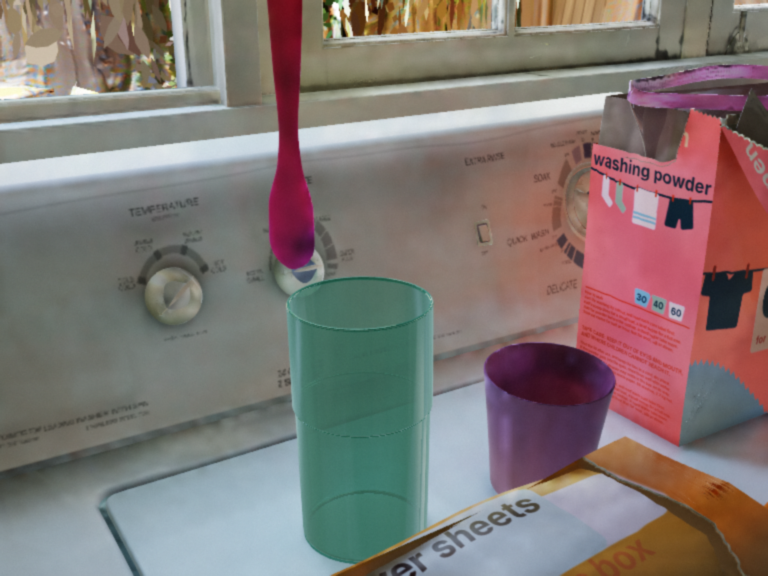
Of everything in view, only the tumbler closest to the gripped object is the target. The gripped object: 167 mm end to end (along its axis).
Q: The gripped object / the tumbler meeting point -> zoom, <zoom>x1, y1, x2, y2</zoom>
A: <zoom>50, 0, 520, 470</zoom>
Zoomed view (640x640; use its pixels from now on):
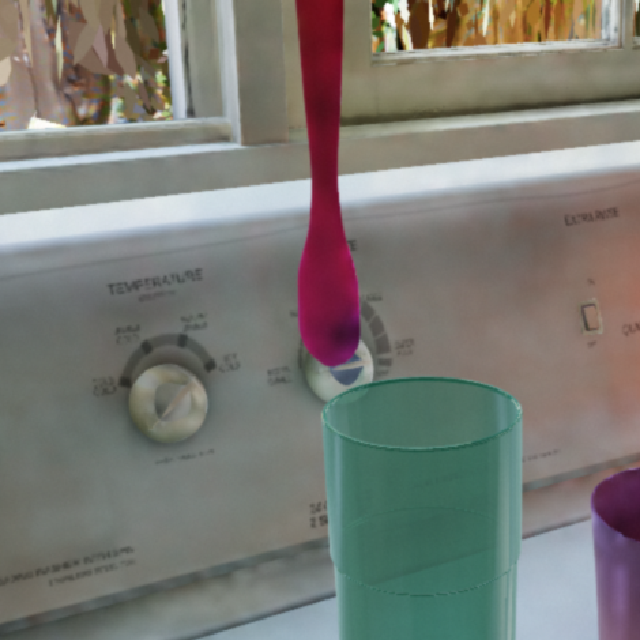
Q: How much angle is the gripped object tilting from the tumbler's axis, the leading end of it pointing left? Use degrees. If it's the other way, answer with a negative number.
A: 1
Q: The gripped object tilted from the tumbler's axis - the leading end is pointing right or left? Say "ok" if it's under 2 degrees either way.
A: ok
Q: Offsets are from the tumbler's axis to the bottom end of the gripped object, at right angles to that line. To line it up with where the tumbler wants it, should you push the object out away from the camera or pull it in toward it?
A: Pull in
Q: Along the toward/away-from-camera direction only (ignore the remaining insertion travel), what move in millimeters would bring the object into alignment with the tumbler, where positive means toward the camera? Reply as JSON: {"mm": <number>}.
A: {"mm": 24.5}
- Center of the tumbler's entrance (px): (422, 410)
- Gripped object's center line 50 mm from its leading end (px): (326, 243)
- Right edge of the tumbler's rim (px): (516, 407)
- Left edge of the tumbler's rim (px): (326, 414)
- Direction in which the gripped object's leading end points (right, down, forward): [0.00, 0.94, 0.35]
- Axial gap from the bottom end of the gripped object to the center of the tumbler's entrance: 11.4 mm
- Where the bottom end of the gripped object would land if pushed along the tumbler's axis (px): (331, 392)
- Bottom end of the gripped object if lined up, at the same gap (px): (421, 383)
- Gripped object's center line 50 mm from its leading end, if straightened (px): (324, 243)
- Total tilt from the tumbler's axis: 1 degree
